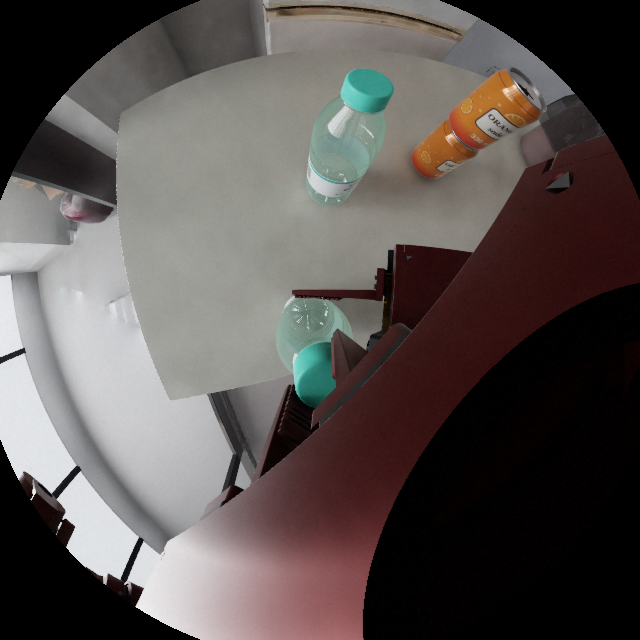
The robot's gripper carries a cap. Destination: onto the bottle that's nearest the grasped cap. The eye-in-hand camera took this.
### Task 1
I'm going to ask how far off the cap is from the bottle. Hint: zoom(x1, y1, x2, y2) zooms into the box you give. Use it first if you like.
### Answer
zoom(270, 300, 380, 410)
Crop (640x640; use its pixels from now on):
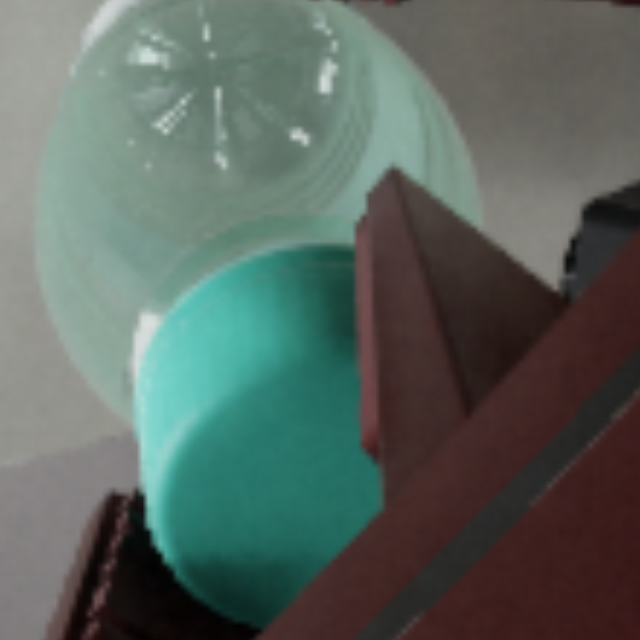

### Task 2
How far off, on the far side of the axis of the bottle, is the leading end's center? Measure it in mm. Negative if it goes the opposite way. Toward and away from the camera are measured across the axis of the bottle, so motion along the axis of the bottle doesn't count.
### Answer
-1.9

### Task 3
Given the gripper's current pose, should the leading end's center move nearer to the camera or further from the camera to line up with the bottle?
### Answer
Further

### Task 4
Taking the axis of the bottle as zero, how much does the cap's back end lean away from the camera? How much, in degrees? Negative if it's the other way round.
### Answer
11.0
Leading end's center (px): (311, 395)
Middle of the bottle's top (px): (295, 371)
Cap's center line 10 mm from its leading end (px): (326, 457)
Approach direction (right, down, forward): [-0.10, -0.19, 0.98]
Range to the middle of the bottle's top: 14.2 cm
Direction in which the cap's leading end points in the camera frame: [-0.12, -0.37, 0.92]
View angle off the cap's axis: 34.4°
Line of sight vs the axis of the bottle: 22.3°
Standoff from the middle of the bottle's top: 11.6 mm
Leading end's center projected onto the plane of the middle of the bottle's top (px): (298, 352)
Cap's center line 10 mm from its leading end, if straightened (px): (323, 439)
